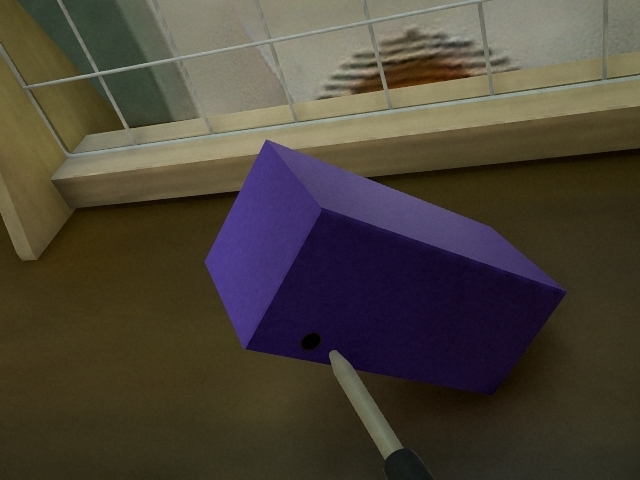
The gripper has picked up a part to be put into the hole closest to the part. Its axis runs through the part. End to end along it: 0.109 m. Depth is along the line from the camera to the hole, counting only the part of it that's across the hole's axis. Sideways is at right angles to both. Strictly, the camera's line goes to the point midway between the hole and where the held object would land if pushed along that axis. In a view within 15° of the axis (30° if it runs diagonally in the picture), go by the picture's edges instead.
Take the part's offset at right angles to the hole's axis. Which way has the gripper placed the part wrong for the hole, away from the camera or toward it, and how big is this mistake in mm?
Toward the camera, 2.0 mm.

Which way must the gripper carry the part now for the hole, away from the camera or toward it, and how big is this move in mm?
Away from the camera, 2.0 mm.

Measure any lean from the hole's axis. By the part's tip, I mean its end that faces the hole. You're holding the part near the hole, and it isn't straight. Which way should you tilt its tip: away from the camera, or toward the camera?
away
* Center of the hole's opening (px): [311, 341]
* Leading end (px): [333, 353]
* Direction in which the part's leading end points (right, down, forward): [-0.38, -0.53, 0.76]
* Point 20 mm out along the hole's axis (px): [340, 392]
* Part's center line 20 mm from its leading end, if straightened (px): [366, 408]
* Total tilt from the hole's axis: 2 degrees
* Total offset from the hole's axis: 3.9 mm
